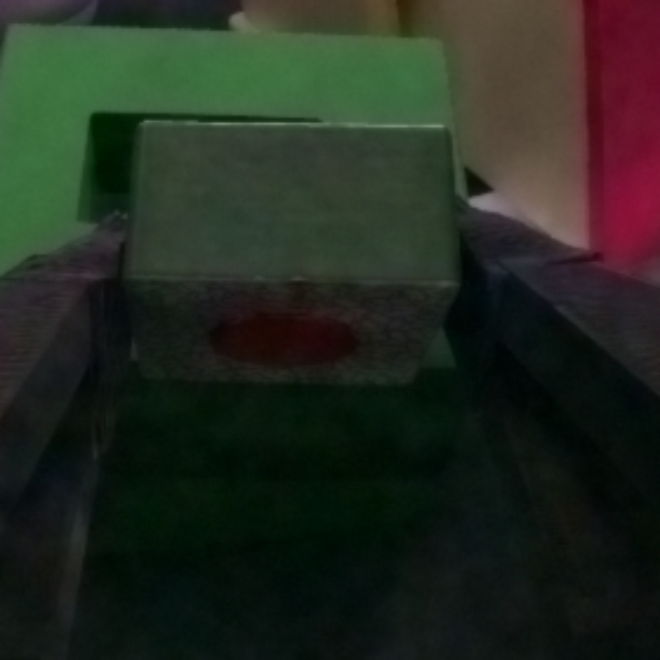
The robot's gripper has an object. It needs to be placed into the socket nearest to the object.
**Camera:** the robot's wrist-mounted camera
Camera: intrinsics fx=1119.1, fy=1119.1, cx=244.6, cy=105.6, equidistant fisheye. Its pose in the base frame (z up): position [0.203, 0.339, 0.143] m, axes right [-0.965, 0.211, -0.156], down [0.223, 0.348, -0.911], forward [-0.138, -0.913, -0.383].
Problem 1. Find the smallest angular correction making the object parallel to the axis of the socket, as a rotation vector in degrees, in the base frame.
[10, -4, 3]
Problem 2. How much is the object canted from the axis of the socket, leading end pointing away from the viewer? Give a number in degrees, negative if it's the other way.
11
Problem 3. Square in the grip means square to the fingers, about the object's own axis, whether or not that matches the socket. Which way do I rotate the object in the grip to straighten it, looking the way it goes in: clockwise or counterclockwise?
counterclockwise
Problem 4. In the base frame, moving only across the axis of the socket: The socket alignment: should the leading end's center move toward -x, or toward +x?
+x
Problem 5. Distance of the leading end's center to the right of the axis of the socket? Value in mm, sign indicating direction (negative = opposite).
12.0
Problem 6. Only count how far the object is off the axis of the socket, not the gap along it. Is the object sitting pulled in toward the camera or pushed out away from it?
Pulled in toward the camera, 26.9 mm.
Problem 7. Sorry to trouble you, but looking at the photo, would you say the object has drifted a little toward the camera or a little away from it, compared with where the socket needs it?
toward
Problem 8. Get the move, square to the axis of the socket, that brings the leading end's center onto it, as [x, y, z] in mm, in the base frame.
[3.2, -25.7, 13.9]
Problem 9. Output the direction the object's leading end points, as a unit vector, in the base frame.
[0.00, -0.61, -0.79]
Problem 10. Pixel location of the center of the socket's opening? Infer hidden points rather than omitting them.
[205, 169]
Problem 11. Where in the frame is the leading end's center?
[277, 312]
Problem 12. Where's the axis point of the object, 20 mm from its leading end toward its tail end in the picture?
[282, 257]
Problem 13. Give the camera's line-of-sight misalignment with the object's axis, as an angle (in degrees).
20
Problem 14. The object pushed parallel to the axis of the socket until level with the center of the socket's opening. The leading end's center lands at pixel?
[276, 322]
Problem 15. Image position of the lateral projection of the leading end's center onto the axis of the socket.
[205, 157]
